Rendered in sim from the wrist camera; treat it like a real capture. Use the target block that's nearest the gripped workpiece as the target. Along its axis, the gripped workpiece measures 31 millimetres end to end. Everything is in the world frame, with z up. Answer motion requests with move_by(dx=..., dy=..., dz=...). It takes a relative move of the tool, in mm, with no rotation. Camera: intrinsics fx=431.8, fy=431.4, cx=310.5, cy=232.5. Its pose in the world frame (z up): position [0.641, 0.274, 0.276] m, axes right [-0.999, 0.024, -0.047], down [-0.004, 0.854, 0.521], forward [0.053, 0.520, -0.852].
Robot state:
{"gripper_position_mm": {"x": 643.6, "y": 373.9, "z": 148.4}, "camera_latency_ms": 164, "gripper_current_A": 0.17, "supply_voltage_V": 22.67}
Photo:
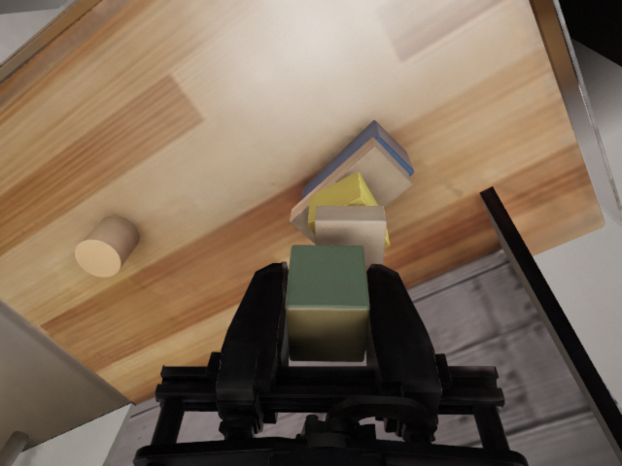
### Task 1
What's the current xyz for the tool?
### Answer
{"x": 643.6, "y": 373.9, "z": 148.4}
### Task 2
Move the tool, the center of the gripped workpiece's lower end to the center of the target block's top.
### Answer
move_by(dx=-9.3, dy=-0.3, dz=-14.0)
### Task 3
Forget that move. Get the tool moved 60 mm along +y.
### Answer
move_by(dx=0.0, dy=60.0, dz=0.0)
